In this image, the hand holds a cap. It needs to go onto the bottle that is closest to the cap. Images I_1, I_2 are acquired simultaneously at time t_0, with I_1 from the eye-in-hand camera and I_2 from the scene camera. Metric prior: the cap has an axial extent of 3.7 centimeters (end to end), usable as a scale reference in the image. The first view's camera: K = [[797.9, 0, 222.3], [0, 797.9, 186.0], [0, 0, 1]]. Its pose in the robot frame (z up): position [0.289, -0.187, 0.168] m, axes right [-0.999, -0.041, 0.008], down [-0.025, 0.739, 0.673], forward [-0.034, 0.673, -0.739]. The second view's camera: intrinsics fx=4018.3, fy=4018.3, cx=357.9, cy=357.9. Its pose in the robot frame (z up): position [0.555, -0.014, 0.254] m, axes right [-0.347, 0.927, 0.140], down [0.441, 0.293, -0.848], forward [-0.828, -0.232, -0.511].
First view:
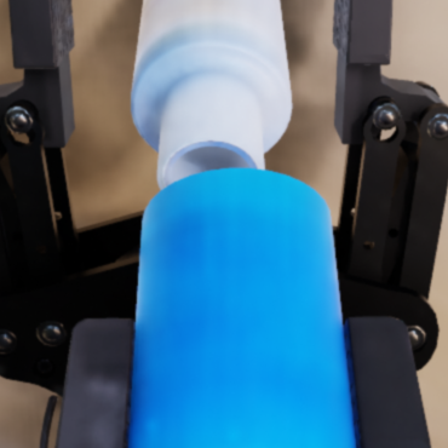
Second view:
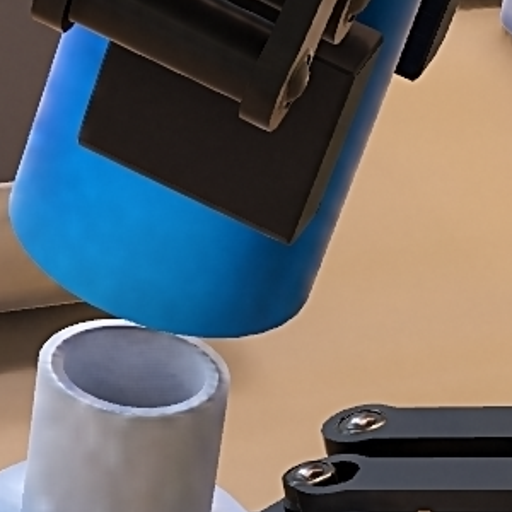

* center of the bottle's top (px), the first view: [211, 177]
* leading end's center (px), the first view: [236, 226]
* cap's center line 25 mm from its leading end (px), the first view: [240, 400]
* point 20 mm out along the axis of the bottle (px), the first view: [210, 280]
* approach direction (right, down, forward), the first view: [-0.01, -0.67, 0.74]
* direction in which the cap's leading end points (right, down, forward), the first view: [-0.01, -0.80, 0.61]
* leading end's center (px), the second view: [161, 241]
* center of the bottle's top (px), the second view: [134, 369]
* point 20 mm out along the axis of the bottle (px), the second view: [162, 158]
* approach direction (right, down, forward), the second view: [-0.14, 0.85, 0.51]
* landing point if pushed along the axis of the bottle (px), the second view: [146, 349]
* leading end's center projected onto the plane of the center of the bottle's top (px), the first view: [235, 176]

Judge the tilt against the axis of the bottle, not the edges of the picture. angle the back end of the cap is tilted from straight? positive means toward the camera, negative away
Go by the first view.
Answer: -10°

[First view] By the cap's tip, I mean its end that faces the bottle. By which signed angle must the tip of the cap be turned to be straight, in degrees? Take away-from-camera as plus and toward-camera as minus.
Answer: +10°

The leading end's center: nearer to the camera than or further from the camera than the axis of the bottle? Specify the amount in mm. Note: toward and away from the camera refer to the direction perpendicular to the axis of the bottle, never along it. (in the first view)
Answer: nearer, 0.2 mm

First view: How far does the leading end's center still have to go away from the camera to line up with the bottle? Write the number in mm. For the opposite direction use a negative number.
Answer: +0.2

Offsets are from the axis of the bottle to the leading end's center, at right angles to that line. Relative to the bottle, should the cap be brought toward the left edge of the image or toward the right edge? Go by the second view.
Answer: It should be brought toward the left edge.

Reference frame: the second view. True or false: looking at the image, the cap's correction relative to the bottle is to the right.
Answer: False

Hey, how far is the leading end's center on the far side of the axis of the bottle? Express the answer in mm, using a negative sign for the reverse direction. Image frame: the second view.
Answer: +3.5

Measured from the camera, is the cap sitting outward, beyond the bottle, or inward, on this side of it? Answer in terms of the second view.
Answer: Outward
